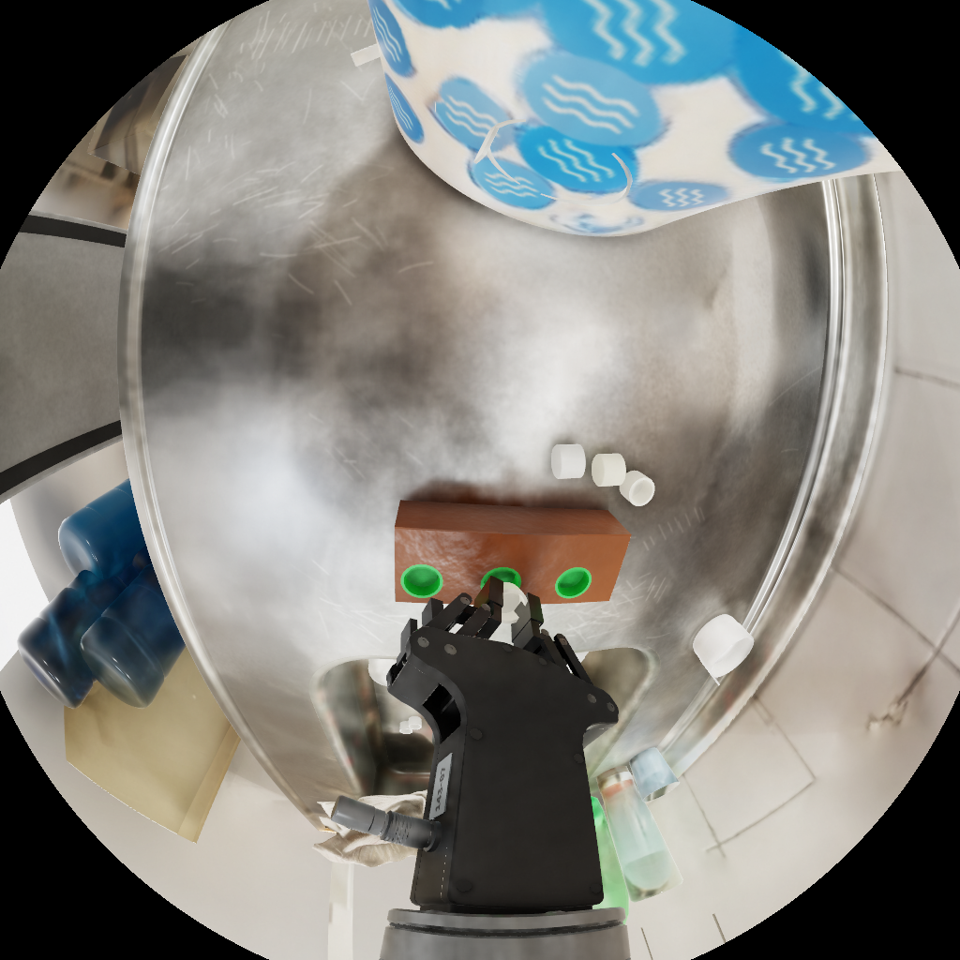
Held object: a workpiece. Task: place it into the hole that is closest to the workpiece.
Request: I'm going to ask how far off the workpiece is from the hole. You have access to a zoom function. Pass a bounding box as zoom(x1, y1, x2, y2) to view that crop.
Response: zoom(470, 550, 570, 650)
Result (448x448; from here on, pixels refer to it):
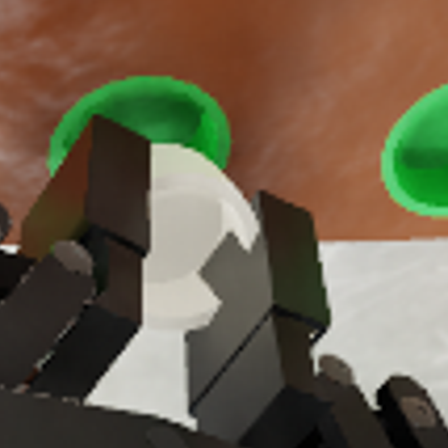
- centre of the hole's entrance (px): (140, 152)
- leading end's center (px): (155, 217)
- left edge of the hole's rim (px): (62, 172)
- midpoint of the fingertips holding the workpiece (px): (168, 223)
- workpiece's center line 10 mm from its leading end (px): (172, 242)
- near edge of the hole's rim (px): (123, 90)
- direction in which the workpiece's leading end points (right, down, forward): [-0.12, 0.03, 0.99]
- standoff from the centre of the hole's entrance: 8.8 mm
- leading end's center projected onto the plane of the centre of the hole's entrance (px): (143, 172)
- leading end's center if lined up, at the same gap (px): (151, 196)

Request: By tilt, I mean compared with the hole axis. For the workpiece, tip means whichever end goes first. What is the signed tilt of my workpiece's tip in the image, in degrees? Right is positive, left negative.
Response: -6°

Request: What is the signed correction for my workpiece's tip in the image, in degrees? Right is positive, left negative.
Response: 6°

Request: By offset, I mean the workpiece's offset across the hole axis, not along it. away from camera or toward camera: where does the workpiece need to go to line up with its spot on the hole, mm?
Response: toward camera, 3.2 mm

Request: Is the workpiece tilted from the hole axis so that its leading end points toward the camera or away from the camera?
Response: away

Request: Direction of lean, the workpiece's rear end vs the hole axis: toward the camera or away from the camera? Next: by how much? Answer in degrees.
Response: 21 degrees toward
